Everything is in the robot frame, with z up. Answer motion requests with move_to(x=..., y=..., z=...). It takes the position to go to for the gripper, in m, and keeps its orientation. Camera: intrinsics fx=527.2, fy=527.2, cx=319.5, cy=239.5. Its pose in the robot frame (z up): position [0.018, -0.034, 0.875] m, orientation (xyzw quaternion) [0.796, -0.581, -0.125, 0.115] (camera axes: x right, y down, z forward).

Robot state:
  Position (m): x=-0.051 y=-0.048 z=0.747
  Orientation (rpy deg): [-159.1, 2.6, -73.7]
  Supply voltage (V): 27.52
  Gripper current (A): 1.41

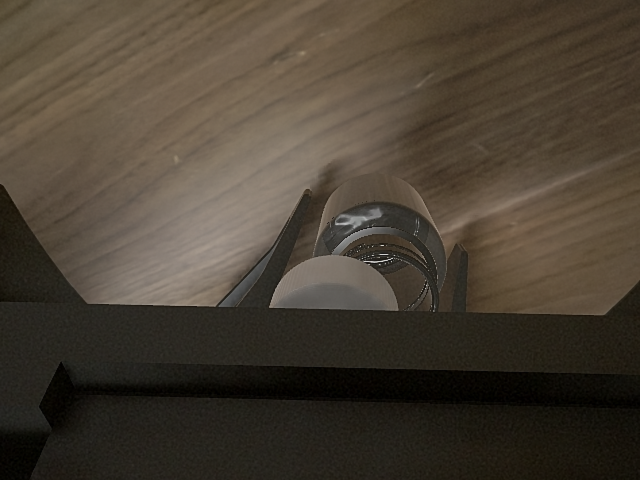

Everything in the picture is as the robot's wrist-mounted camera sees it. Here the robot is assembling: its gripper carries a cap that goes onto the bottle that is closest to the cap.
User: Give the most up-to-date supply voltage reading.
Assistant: 27.52 V

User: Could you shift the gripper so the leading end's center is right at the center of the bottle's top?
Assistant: move_to(x=-0.045, y=-0.061, z=0.744)

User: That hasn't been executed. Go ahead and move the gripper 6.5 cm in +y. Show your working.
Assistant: Now at x=-0.051 y=-0.048 z=0.747
Move by x=0.000 y=0.065 z=0.000
x: -0.051 + 0.000 = -0.051
y: -0.048 + 0.065 = 0.017
z: 0.747 + 0.000 = 0.747
So: move_to(x=-0.051, y=0.017, z=0.747)
